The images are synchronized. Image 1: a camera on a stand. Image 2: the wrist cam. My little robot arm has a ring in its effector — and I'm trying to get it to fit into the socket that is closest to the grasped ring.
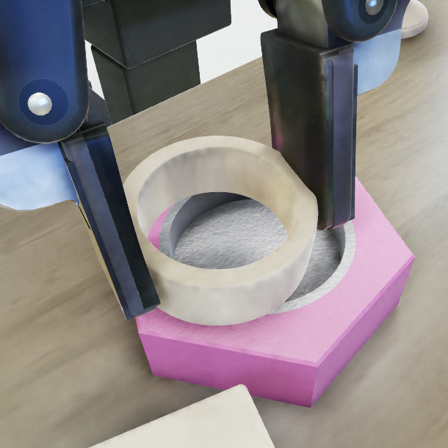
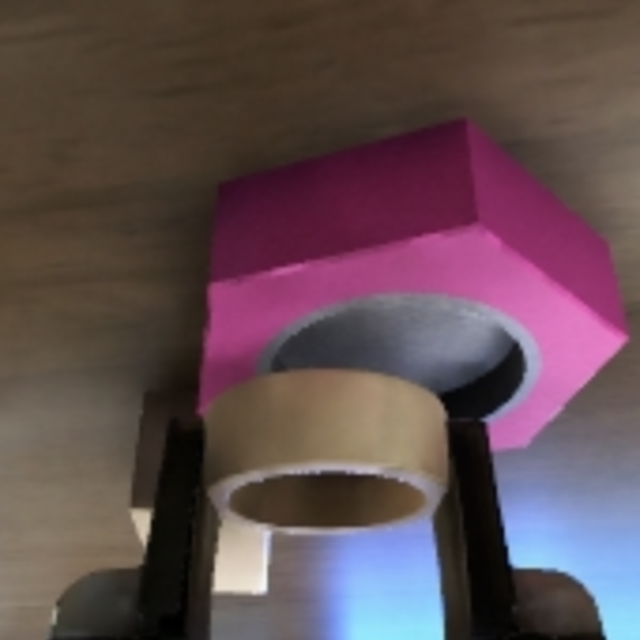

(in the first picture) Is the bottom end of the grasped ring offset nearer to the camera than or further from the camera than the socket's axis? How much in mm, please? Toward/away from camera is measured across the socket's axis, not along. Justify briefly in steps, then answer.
The first picture: leading end at x=217, y=245, socket at x=256, y=232
The second picture: leading end at x=325, y=420, socket at x=396, y=381
Let g be the gap along the axis, d the offset away from the first picture's camera, and s the offset to the right in the first picture
s ≈ -9.2 mm
In the first picture it looks -2.8 mm out along the axis: 0.68 g + 0.73 d + 0.04 s = -2.8
In the second picture it looks 5.9 mm out along the axis: 0.85 g - 0.44 d + 0.28 s = 5.9
Solving: g = 5.6 mm, d = -8.5 mm
So: Nearer, 8.5 mm
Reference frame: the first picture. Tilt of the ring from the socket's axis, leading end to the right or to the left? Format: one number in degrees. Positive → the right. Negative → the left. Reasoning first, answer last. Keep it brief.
Leading end at x=217, y=245
10 mm back along its center line: x=217, y=217
If it were straight, that would be at x=214, y=214
The difference has a component of 2.7 px to the right
At about 4.74 px/mm, that's 2.7 / 4.74 = 0.6 mm
Its tail end leans asin(0.6 / 10) = 3° that way, so its leading end points to the left
So: -3
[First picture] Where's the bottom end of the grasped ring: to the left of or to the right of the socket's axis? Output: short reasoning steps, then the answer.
Leading end at x=217, y=245, socket at x=256, y=232
Gap along the axis ≈ 5.6 mm
Pushed straight in, it lands at x=219, y=261
Its miss has a component of 38.2 px to the left
Scale that way ≈ 4.16 px/mm
Offset = 38.2 / 4.16 = 9.2 mm
So: Left
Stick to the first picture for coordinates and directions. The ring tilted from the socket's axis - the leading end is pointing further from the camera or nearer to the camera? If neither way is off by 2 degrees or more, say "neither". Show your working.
Leading end at x=217, y=245
10 mm back along its center line: x=217, y=217
If it were straight, that would be at x=214, y=214
The difference has a component of 3.0 px nearer to the camera
At about 3.35 px/mm, that's 3.0 / 3.35 = 0.9 mm
Its tail end leans asin(0.9 / 10) = 5° that way, so its leading end points further from the camera
So: Further
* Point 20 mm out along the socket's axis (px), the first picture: x=255, y=169
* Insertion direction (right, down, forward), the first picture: [0.05, 0.68, 0.73]
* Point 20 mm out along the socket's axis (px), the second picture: x=401, y=489
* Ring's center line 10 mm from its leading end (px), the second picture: x=326, y=476
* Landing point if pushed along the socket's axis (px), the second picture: x=325, y=392
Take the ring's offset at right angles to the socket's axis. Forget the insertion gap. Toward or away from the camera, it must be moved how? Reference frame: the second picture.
Toward the camera
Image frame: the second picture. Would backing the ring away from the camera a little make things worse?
Yes
